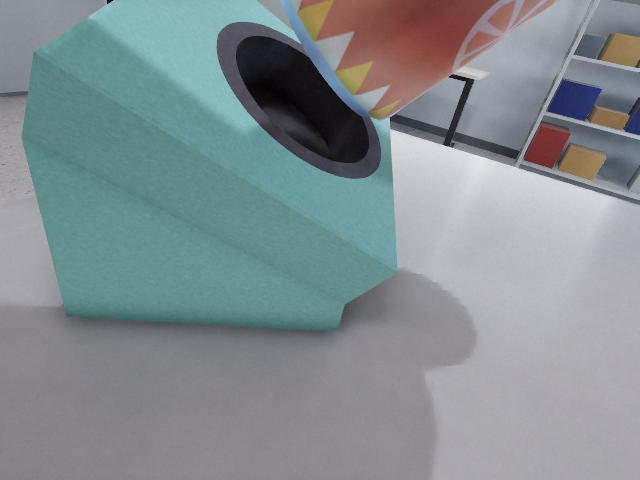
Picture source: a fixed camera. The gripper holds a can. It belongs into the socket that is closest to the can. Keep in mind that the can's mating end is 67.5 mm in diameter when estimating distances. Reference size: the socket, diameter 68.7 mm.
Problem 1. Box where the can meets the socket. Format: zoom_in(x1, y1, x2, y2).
zoom_in(80, 0, 410, 330)
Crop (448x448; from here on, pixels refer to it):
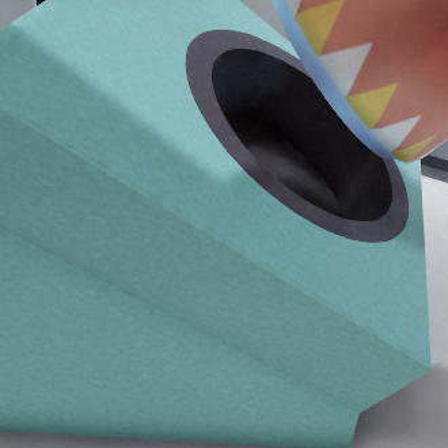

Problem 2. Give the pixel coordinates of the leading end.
[333, 75]

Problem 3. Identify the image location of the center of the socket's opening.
[311, 133]

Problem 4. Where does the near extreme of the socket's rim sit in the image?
[277, 179]

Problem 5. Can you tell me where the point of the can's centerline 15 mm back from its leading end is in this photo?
[376, 39]

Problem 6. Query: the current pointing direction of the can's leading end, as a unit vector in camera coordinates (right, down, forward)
[-0.78, 0.45, 0.43]

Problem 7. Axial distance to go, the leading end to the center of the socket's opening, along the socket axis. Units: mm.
17.9 mm

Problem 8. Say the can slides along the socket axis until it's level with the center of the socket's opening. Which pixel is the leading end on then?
[298, 122]

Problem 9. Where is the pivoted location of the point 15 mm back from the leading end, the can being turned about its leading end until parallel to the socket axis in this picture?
[367, 31]

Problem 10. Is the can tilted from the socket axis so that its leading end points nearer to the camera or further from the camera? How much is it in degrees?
nearer, 10°

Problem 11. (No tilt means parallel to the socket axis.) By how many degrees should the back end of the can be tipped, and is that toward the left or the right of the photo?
13°, toward the left.

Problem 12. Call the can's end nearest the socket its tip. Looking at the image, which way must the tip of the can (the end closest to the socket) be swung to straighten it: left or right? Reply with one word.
right

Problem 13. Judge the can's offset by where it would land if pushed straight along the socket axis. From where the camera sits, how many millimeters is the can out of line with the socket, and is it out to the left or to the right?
5.2 mm, to the left

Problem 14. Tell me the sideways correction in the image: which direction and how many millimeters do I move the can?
Right, 5.2 mm
